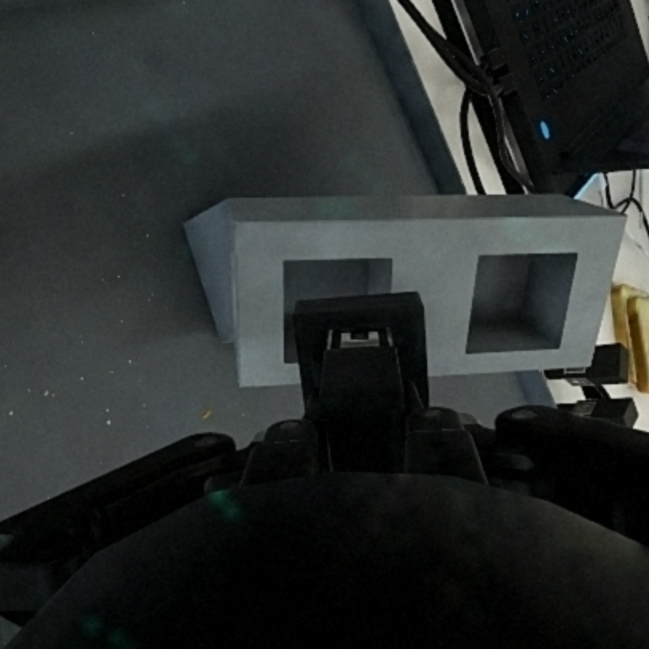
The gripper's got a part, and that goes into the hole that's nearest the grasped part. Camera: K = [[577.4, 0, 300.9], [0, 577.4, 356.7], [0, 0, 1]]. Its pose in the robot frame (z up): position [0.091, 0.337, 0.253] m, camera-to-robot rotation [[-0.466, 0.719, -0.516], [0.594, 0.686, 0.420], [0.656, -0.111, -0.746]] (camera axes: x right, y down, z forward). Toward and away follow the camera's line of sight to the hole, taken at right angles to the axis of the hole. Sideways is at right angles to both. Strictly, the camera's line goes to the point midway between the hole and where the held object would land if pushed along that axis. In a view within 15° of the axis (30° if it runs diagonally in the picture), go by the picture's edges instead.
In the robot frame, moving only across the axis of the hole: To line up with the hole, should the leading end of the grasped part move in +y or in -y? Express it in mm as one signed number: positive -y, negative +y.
0

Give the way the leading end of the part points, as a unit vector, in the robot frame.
[-0.81, 0.14, -0.56]

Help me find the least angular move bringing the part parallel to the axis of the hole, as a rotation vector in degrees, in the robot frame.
[-6, -11, 6]

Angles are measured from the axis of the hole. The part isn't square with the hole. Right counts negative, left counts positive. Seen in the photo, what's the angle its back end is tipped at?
12°

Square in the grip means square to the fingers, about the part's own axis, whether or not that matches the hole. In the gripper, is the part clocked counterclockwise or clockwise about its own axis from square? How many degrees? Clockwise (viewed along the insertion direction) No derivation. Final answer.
clockwise, 1 degree

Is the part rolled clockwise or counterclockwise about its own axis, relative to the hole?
counterclockwise

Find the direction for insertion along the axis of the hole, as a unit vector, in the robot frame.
[-0.69, 0.00, -0.72]

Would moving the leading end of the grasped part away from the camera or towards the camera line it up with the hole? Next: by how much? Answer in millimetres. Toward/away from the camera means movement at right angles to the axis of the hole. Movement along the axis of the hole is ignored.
0 mm

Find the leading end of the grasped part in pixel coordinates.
x=362, y=351

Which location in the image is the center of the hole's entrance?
x=338, y=311

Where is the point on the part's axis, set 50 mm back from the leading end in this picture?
x=363, y=429

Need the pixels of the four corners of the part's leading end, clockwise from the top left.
x=295, y=299, x=422, y=289, x=425, y=400, x=308, y=406

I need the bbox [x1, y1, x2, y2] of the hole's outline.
[283, 257, 395, 363]

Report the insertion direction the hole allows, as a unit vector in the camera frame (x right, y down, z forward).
[-0.15, -0.42, 0.90]

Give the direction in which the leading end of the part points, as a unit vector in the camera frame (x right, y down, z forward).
[0.09, -0.43, 0.90]

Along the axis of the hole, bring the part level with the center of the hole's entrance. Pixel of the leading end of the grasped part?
x=338, y=311

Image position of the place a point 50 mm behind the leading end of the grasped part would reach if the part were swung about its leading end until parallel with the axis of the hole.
x=408, y=428
